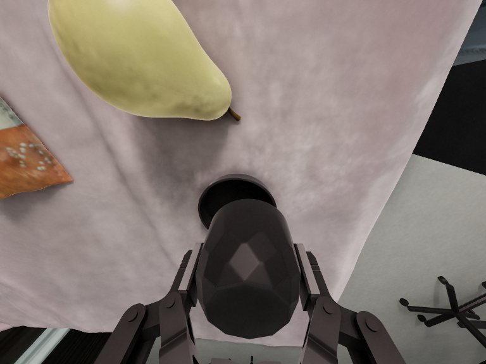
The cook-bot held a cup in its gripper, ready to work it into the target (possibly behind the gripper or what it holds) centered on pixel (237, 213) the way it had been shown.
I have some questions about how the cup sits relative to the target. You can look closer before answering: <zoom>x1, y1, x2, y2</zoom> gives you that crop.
<zoom>160, 134, 390, 364</zoom>
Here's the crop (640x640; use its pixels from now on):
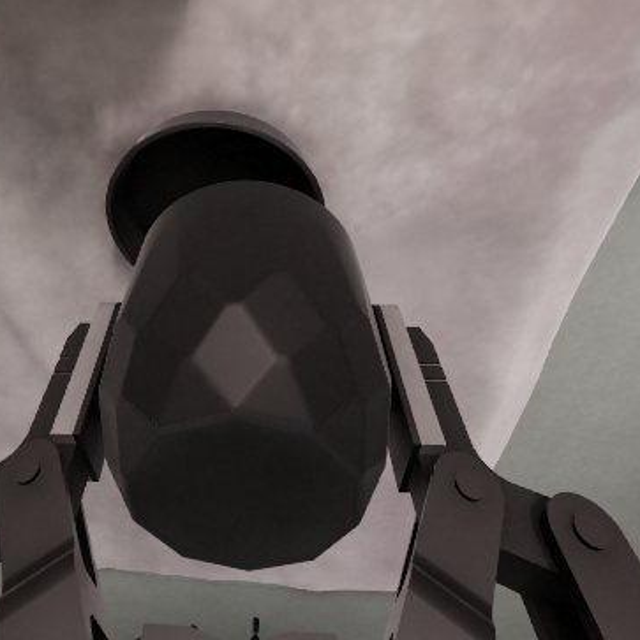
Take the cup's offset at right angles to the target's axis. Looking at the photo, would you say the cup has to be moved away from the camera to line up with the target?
No
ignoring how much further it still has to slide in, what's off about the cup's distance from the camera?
it's too far
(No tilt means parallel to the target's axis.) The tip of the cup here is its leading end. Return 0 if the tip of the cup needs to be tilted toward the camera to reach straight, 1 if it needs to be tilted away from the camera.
0
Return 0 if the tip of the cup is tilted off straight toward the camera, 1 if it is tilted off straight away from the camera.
1
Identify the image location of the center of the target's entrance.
(214, 221)
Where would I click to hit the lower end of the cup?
(247, 277)
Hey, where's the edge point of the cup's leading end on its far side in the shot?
(238, 359)
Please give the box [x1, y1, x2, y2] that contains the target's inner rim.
[111, 128, 319, 297]
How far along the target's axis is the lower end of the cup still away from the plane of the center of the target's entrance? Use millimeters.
18.6 mm
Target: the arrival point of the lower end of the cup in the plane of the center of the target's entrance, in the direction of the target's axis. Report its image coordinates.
(248, 242)
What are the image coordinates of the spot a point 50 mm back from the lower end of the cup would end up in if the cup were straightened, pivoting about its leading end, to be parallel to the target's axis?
(243, 430)
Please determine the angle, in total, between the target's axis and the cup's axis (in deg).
6 degrees
